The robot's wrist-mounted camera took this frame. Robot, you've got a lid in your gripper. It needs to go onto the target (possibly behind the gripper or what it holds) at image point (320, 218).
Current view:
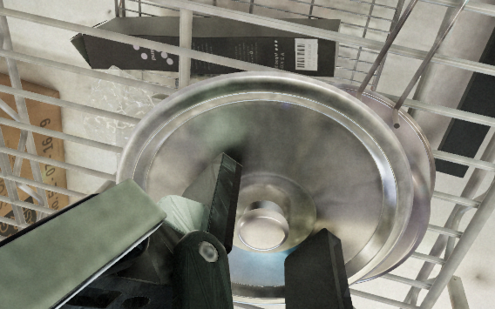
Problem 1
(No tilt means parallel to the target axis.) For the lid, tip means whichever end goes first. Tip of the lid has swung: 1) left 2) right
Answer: 1

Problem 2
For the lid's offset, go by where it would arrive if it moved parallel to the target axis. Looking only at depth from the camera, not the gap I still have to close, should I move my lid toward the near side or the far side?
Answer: Toward the far side.

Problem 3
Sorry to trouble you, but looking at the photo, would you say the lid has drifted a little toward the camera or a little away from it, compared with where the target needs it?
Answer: toward

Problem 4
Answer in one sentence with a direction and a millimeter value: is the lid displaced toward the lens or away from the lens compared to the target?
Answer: It is displaced 18.6 mm toward the lens.

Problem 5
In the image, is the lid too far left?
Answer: Yes

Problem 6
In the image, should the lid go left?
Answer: No

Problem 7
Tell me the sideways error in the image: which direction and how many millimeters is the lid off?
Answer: Left, 21.6 mm
